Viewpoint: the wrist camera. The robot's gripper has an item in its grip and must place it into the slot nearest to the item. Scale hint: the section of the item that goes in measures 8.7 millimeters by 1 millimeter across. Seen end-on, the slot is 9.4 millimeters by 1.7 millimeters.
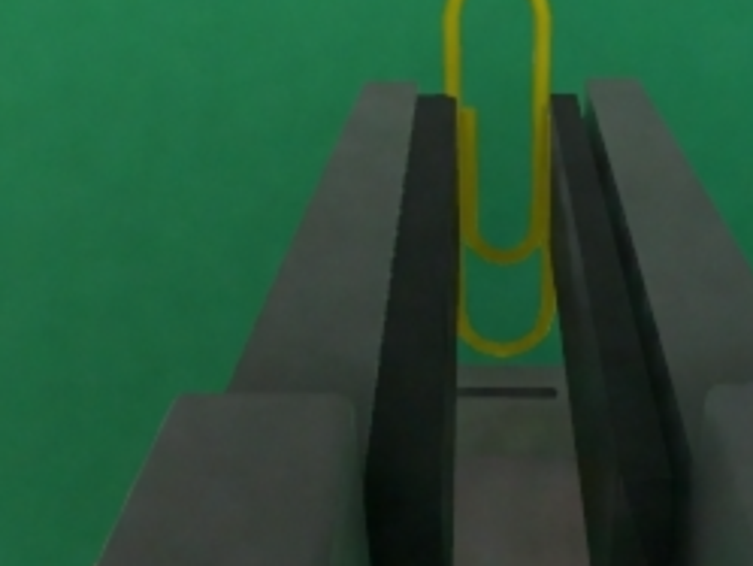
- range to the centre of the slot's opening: 9.4 cm
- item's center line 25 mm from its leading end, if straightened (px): (507, 63)
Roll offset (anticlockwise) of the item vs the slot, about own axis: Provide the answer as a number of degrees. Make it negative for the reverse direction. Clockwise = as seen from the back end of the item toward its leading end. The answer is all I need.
-1.2
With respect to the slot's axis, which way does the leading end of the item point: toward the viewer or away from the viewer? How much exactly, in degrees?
away, 0.7°
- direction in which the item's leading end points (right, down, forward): [0.00, 0.91, 0.41]
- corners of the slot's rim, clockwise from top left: (452, 387), (557, 387), (559, 398), (452, 397)
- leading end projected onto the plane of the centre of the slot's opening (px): (501, 410)
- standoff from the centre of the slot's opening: 5.3 mm
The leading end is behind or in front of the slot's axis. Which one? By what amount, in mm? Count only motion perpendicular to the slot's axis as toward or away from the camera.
in front, 2.8 mm
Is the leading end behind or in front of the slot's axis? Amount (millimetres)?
in front, 2.8 mm
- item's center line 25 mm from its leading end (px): (503, 65)
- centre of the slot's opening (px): (505, 392)
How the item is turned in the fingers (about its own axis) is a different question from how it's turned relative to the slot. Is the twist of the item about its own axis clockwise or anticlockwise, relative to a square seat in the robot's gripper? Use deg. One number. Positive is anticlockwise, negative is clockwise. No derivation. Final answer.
-1.8
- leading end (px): (502, 356)
